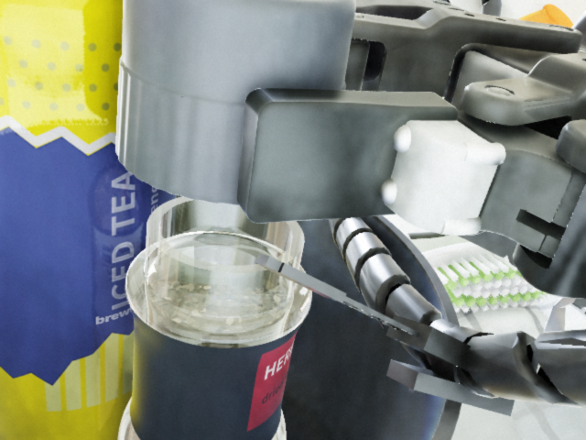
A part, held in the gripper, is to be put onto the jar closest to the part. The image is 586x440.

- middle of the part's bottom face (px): (228, 152)
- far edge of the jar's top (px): (230, 192)
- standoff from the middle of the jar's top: 15 mm
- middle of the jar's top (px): (227, 228)

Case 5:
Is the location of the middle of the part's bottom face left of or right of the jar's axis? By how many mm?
left, 1 mm

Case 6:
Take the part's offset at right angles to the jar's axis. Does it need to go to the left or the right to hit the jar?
right

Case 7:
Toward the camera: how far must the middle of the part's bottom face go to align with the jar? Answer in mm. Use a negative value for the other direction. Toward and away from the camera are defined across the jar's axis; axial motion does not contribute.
4

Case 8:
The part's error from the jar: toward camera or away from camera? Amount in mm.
Away from camera, 4 mm.
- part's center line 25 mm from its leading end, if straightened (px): (241, 27)

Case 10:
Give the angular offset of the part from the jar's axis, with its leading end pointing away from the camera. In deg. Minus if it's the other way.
1
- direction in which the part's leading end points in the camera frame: [-0.13, 0.86, 0.49]

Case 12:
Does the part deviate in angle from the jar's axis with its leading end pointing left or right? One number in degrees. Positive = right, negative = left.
1

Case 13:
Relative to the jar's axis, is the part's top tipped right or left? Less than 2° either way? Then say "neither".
neither
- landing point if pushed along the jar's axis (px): (221, 218)
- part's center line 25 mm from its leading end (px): (239, 27)
